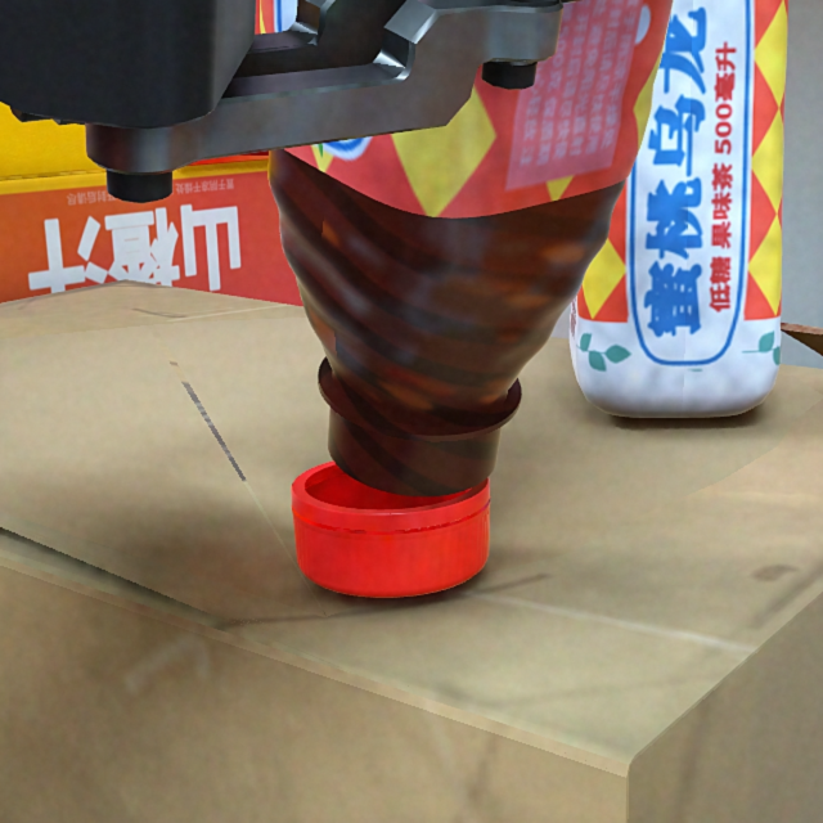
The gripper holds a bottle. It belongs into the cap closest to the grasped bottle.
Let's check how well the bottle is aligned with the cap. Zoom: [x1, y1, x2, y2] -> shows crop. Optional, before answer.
[170, 110, 650, 590]
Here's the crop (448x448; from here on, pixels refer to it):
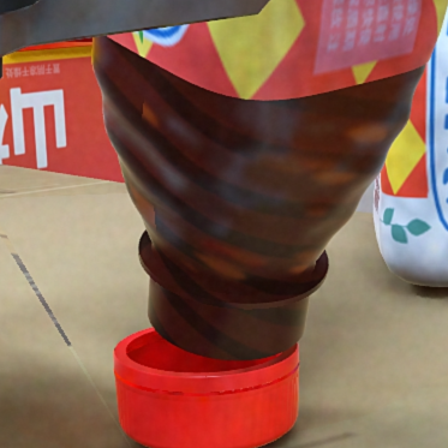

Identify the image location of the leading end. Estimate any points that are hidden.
(226, 314)

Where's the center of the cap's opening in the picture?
(206, 346)

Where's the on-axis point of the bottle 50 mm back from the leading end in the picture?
(251, 94)

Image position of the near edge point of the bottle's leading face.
(226, 360)

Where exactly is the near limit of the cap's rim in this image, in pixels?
(206, 373)

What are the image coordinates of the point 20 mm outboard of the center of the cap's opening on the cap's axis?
(202, 256)

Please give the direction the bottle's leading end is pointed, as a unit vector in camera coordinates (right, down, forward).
[-0.09, 0.85, 0.52]

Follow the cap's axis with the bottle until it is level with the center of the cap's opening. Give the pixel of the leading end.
(227, 347)

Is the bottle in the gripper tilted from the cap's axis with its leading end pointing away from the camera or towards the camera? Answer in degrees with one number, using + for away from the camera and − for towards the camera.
17

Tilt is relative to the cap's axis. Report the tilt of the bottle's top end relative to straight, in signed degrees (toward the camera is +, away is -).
+17°

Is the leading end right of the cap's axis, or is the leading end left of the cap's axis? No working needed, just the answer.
Right

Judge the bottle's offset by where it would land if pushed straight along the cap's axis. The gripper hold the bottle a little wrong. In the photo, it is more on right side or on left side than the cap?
Right side

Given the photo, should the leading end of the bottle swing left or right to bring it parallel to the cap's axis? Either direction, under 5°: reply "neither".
Right
